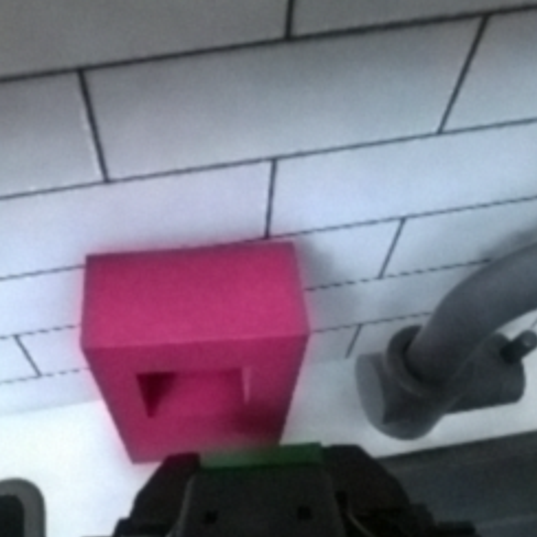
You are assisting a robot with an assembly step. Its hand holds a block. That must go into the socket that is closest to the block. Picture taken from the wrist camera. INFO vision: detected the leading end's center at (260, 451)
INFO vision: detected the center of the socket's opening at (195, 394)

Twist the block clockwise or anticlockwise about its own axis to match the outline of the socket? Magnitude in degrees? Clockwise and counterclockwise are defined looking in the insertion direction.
Clockwise, 6°

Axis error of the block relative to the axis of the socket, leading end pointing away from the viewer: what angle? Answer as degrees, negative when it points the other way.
-13

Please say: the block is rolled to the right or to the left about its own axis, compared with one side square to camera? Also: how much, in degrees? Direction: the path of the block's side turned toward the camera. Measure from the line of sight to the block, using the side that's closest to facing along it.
Left, 1°

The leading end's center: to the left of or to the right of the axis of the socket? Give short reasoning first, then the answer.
Leading end at (260, 451), socket at (195, 394)
Gap along the axis ≈ 21.6 mm
Pushed straight in, it lands at (253, 391)
Its miss has a component of 58.2 px to the right
Scale that way ≈ 2.84 px/mm
Offset = 58.2 / 2.84 = 20.5 mm
So: Right
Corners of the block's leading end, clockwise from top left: (199, 451), (320, 441), (312, 451), (212, 459)
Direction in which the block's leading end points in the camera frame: [-0.06, -0.93, 0.36]
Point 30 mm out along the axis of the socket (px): (200, 481)
